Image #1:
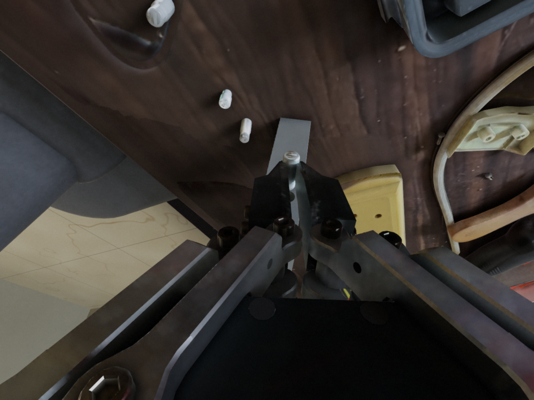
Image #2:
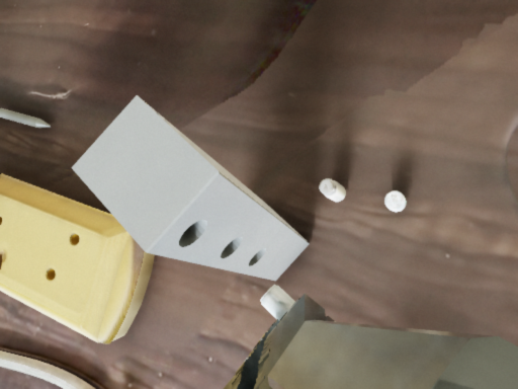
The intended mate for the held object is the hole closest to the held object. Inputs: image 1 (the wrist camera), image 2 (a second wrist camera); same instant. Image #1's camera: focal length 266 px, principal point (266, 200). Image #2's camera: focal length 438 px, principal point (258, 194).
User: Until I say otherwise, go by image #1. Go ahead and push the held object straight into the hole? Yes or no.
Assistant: No. Swing the held object's tail end 5 deg closer to the camera, pivoting on its leading end. Shift the held object 9.8 mm farther from the camera. Then push it straight in.
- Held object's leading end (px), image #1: (288, 186)
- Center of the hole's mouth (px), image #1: (287, 196)
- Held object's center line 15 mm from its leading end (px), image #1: (290, 162)
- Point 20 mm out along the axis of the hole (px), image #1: (290, 172)
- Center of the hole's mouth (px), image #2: (231, 247)
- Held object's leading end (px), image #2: (267, 292)
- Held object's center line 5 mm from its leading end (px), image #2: (281, 305)
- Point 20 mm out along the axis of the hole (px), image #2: (277, 293)
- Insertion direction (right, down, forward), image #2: [-0.69, -0.63, 0.36]
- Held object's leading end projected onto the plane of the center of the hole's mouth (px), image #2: (219, 243)
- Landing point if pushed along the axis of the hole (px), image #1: (285, 209)

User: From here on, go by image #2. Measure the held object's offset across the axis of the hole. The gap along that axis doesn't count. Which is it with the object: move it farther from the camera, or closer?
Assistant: Move it farther from the camera, 9.7 mm.

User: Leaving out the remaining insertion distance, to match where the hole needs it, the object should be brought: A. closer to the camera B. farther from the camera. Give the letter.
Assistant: B

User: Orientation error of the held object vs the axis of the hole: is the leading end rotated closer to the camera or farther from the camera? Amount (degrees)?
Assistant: Closer, 5 deg

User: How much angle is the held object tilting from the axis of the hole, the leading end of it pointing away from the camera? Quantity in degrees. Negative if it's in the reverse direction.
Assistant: -5
